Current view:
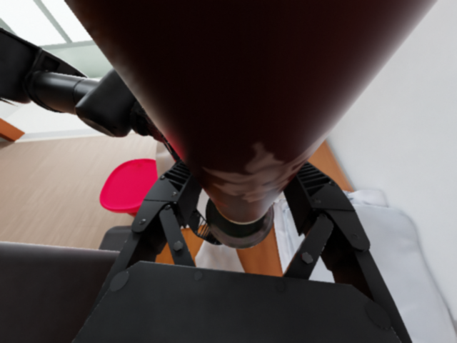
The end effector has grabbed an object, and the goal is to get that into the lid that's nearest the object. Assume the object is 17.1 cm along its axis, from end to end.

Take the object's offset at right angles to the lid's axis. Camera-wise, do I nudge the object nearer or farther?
nearer
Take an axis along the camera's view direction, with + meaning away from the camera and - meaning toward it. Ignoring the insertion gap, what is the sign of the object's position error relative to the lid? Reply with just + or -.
+
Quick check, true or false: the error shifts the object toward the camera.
False
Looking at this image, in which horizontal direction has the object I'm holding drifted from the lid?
To the right.
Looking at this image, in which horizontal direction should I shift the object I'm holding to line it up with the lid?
To the left.
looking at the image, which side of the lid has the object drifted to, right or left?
right
